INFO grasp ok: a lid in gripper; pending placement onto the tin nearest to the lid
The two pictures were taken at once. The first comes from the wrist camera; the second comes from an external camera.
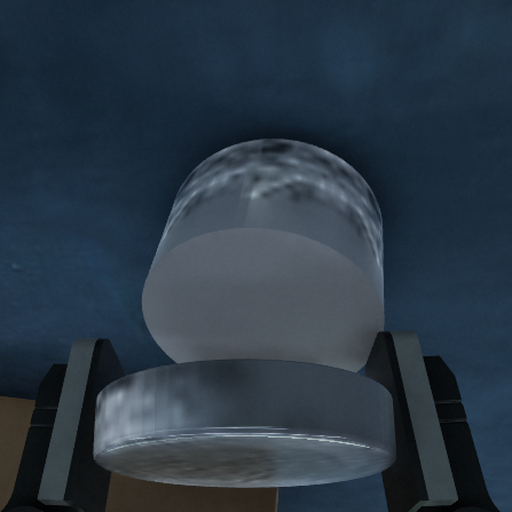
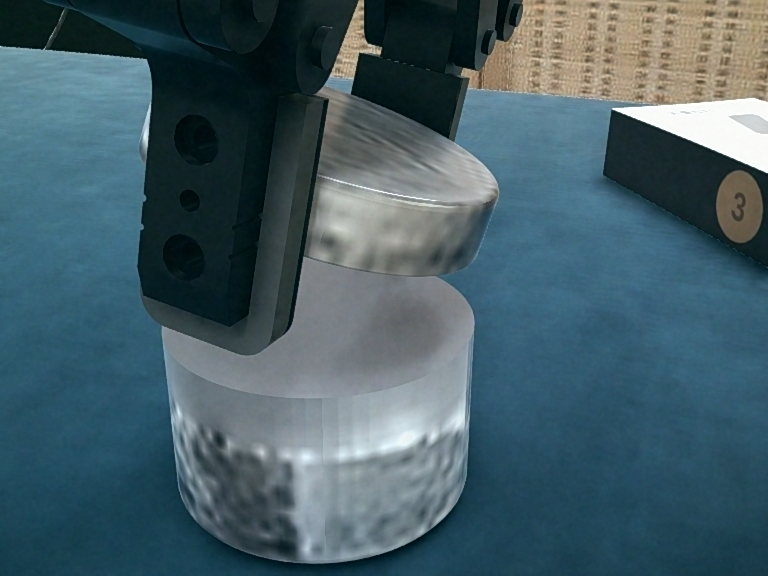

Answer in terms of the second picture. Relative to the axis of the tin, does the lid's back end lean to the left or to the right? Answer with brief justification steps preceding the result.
Leading end at (314, 191)
10 mm back along its center line: (331, 138)
If it were straight, that would be at (313, 135)
The difference has a component of 18.8 px to the right
At about 5.83 px/mm, that's 18.8 / 5.83 = 3.2 mm
Its back end leans asin(3.2 / 10) = 19° that way, so its leading end points to the left
Answer: right
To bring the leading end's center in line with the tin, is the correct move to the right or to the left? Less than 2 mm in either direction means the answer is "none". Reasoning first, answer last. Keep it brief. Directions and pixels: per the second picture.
Leading end at (314, 191), tin at (319, 315)
Gap along the axis ≈ 24.7 mm
Pushed straight on, it lands at (318, 316)
Its miss has a component of 1.5 px to the left
Scale that way ≈ 5.32 px/mm
Offset = 1.5 / 5.32 = 0.3 mm
Answer: none
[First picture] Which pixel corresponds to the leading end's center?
(241, 410)
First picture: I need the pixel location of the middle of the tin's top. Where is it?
(258, 326)
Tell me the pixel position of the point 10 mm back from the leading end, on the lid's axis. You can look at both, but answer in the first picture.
(242, 457)
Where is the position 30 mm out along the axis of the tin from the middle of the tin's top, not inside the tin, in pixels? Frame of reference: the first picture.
(240, 432)
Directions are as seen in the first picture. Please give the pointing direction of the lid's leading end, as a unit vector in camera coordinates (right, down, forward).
[0.01, -0.94, 0.35]
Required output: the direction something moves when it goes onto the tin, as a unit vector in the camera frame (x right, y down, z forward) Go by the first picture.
[0.18, -0.79, 0.59]
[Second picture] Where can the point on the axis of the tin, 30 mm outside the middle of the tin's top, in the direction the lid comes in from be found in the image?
(315, 161)
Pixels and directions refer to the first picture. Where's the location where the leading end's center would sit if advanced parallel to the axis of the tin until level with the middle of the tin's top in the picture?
(256, 325)
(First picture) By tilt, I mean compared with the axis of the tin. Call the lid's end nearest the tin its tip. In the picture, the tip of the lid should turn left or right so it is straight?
right
